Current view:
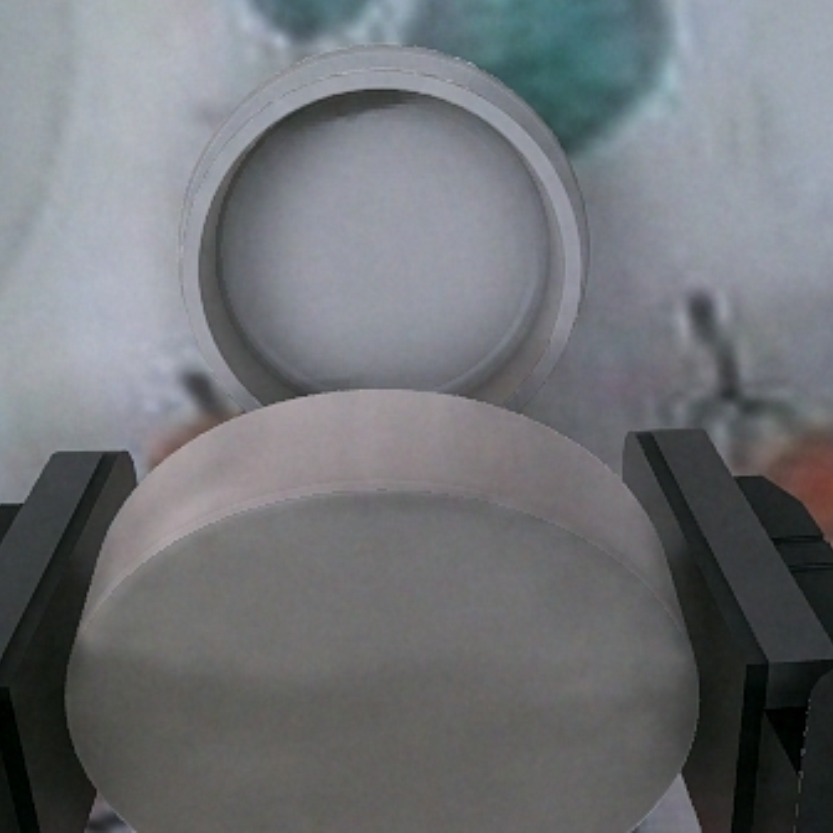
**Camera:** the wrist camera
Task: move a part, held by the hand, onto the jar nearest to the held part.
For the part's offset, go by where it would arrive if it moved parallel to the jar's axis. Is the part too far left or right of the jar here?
right

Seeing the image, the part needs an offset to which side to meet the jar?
The left

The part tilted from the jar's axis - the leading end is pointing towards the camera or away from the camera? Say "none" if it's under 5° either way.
Towards

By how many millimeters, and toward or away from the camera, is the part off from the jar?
26.0 mm away from the camera.

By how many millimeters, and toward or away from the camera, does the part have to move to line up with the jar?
26.0 mm toward the camera.

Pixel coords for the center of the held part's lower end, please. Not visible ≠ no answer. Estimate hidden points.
(381, 621)

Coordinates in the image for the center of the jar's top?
(381, 275)

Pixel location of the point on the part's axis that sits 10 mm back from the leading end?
(381, 711)

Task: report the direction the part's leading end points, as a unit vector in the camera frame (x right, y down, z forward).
[0.01, -0.54, 0.84]

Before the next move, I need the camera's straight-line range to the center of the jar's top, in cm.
12.9 cm

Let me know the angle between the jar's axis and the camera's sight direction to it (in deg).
10.6°

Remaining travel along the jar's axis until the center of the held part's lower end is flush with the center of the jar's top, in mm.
Hard to tell from nearly end-on: about 21 to 35 mm. A look from the side would settle it.

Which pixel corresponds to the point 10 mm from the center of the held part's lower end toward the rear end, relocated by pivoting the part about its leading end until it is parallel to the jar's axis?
(380, 678)

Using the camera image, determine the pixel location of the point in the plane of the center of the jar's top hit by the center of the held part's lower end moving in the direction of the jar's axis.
(384, 505)
